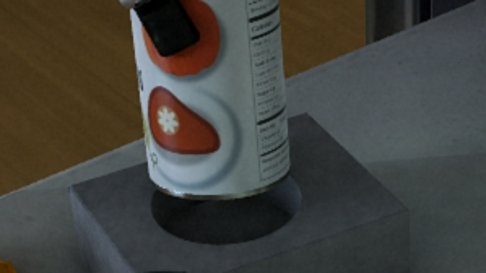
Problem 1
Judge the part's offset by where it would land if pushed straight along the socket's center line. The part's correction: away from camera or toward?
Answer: Toward the camera.

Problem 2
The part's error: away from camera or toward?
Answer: Away from the camera.

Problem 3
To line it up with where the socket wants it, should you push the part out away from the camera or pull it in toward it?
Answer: Pull in

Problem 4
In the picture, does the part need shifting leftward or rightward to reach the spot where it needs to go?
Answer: It needs shifting rightward.

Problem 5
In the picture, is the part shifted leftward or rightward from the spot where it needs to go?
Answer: It's shifted leftward.

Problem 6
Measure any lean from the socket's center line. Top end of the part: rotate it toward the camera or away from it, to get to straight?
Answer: Toward
